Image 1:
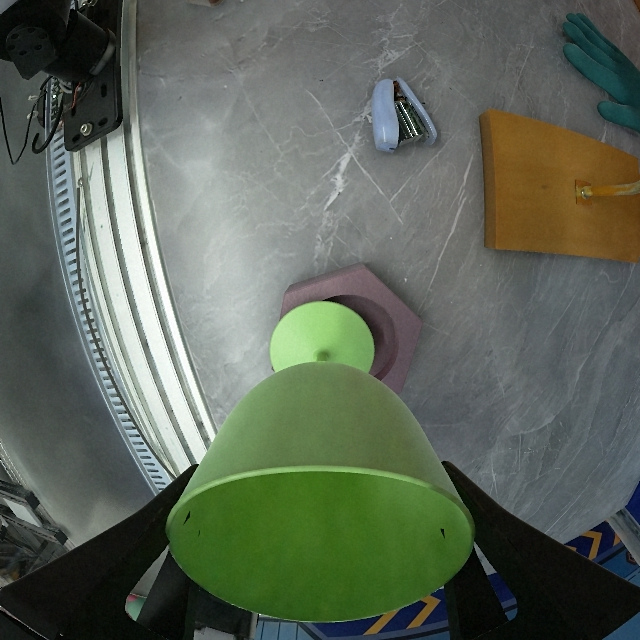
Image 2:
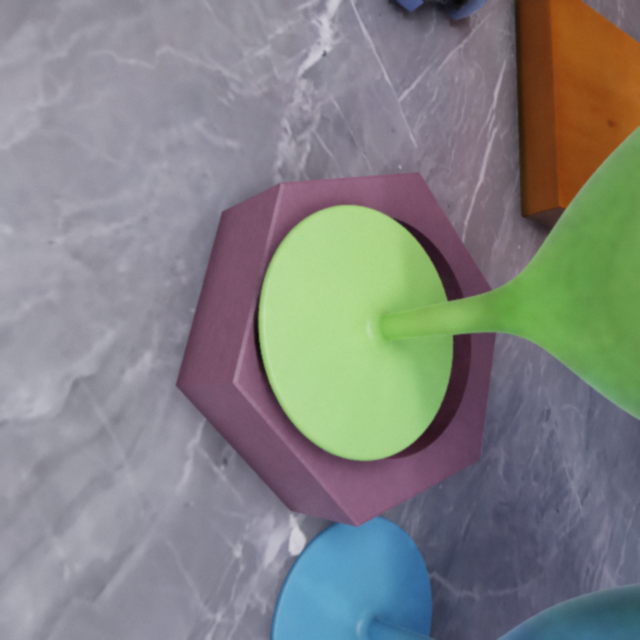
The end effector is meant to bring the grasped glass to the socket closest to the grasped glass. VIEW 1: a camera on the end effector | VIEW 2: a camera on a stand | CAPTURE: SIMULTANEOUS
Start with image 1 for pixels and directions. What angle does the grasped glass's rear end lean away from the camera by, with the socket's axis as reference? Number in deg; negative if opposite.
-0.6

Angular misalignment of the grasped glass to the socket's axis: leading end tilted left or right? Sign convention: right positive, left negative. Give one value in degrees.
-0.7
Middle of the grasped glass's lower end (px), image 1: (321, 352)
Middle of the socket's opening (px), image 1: (346, 346)
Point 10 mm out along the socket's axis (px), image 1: (347, 352)
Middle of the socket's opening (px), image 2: (392, 335)
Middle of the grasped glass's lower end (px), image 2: (365, 330)
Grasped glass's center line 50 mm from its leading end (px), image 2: (508, 309)
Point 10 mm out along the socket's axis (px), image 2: (414, 332)
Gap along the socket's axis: 7.5 mm
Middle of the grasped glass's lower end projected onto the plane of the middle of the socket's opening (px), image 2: (348, 332)
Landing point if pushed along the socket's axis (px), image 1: (322, 348)

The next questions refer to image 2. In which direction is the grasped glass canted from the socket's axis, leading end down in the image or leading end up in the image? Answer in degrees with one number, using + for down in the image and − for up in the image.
+0.5
